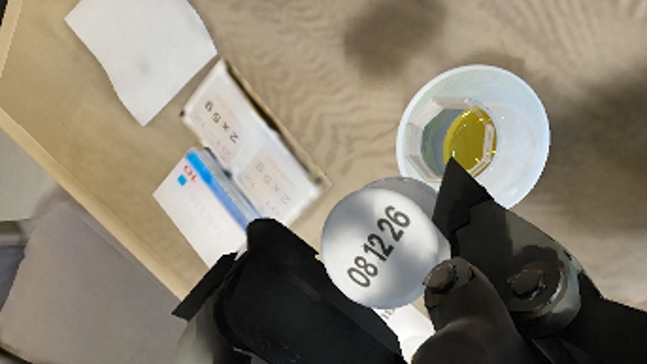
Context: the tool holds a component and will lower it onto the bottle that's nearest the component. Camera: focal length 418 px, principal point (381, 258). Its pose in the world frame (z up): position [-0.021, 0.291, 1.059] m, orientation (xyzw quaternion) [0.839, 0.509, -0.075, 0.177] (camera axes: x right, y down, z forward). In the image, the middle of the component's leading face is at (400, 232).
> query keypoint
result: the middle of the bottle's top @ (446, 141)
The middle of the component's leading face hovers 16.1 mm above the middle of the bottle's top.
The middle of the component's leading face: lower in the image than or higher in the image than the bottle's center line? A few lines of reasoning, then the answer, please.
Leading end at (400, 232), bottle at (446, 141)
Gap along the axis ≈ 16.1 mm
Pushed straight on, it lands at (413, 224)
Its miss has a component of 83.6 px toward the bottom of the picture
Scale that way ≈ 3.3 px/mm
Offset = 83.6 / 3.3 = 25.3 mm
Final answer: lower

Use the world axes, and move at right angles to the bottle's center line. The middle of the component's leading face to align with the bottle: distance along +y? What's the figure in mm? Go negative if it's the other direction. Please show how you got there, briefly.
Move right ≈ 9.4 mm, along [0.49, 0.87, 0.00]
Move toward the bottom of the picture ≈ -25.4 mm, along [0.87, -0.49, 0.00]
y: 9.4 × 0.87 + -25.4 × -0.49 = 20.6 mm
Final answer: 20.6

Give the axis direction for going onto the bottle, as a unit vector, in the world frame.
[0.00, 0.00, -1.00]

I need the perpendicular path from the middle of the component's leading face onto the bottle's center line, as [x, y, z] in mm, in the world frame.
[-17.4, 20.7, 0.0]

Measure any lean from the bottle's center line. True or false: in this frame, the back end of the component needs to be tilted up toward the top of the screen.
True

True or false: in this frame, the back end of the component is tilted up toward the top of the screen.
False

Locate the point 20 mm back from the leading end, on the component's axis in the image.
(376, 251)

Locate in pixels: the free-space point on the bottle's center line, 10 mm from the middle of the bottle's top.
(440, 140)

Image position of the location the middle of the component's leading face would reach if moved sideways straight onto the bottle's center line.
(436, 139)

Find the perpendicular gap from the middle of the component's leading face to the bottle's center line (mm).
27.0 mm
